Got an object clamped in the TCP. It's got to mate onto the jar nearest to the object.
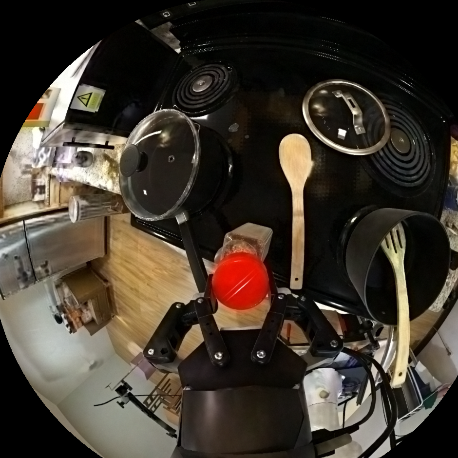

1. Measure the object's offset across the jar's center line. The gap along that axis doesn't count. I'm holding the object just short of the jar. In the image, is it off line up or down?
down

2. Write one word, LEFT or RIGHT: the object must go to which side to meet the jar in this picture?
LEFT

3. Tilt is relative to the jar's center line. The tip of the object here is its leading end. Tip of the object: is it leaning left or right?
Left.

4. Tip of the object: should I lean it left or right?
Right.
